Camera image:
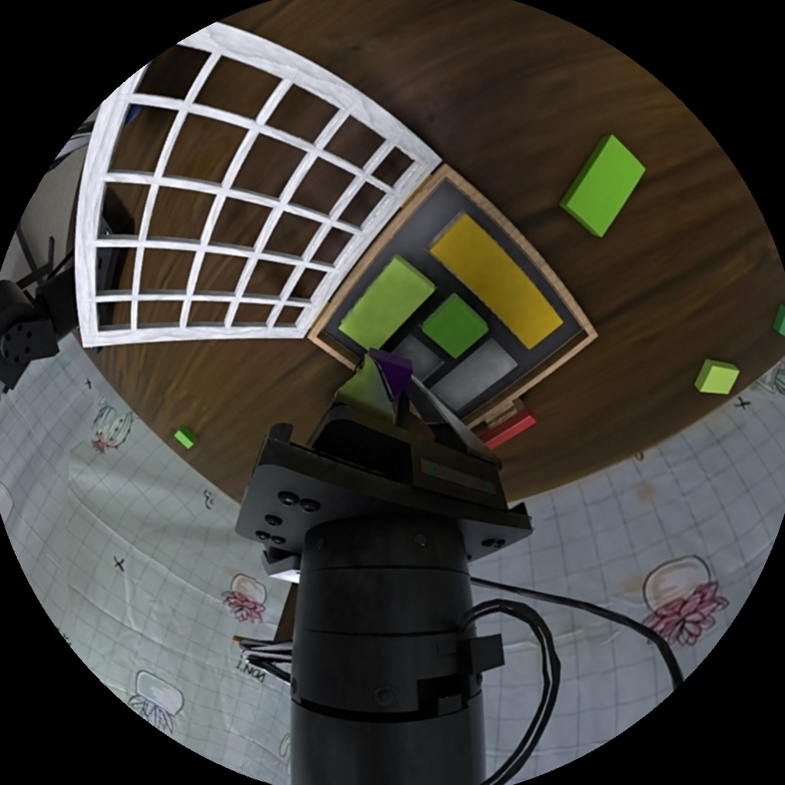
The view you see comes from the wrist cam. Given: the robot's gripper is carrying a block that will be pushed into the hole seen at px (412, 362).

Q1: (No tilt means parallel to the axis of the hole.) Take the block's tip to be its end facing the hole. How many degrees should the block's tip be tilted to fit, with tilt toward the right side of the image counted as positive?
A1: 11°
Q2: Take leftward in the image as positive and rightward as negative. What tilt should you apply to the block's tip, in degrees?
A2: -11°
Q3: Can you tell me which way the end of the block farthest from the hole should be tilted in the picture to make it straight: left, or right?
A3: Left
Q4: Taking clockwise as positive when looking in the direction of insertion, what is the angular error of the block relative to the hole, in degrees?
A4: -16°
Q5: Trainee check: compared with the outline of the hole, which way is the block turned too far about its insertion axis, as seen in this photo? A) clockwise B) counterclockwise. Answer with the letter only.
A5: B
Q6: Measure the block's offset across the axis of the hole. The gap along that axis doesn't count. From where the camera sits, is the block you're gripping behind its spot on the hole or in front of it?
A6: Behind
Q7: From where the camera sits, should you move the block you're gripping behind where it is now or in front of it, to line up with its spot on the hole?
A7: In front
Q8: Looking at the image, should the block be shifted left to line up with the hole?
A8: No
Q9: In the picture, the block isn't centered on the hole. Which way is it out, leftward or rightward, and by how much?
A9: Leftward, 16.5 mm
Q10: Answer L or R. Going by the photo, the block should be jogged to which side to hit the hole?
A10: R
